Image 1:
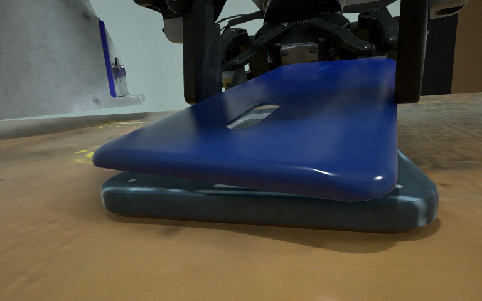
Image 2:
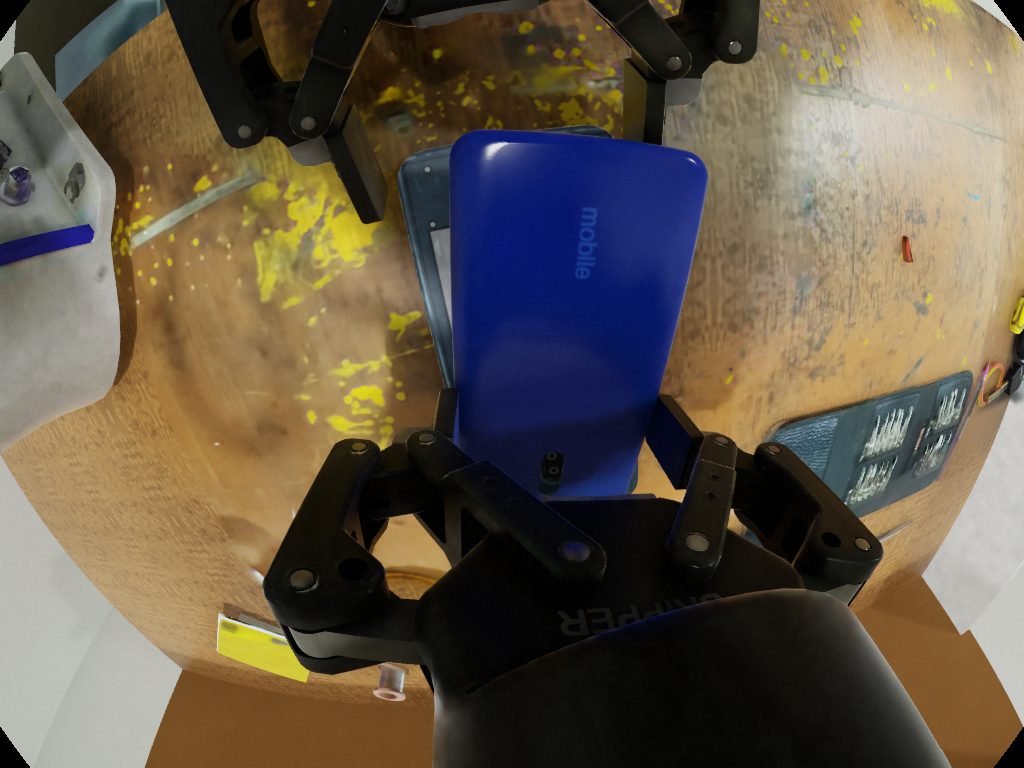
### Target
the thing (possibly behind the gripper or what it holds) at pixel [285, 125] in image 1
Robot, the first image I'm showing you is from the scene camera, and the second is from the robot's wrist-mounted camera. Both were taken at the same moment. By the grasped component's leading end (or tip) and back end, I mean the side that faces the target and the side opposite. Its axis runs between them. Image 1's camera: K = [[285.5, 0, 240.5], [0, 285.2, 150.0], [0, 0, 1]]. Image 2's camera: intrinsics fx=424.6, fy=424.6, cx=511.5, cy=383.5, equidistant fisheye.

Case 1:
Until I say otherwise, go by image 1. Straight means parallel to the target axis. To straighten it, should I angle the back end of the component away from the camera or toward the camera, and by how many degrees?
Away from the camera, 8.3 degrees

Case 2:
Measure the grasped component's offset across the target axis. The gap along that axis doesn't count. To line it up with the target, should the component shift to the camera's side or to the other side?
the other side

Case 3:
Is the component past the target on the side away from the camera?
No

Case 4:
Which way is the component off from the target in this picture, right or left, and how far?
Right, 7 mm
